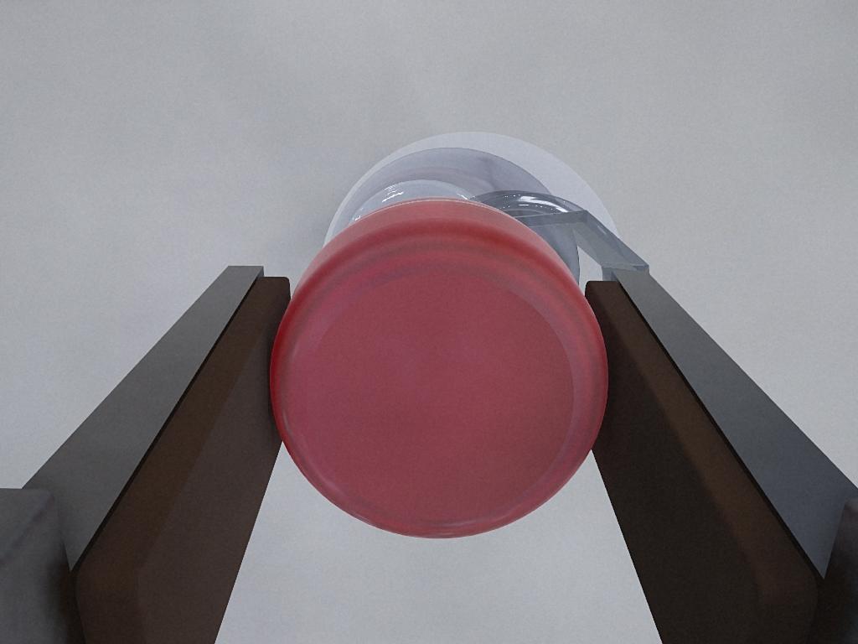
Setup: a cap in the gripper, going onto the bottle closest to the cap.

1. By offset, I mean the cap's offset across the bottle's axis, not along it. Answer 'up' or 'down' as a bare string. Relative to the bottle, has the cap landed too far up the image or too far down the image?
down
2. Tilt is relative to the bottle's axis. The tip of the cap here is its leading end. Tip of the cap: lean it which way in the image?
Left
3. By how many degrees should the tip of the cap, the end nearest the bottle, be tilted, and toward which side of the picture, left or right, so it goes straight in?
4.7° to the left
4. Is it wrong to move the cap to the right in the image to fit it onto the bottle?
No
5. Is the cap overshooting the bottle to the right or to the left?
left
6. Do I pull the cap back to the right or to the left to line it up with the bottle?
right
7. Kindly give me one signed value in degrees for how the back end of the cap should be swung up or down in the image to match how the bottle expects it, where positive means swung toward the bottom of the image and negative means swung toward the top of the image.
-11.4°
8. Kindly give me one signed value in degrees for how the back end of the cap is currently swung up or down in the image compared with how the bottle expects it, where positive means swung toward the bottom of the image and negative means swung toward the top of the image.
+11.4°
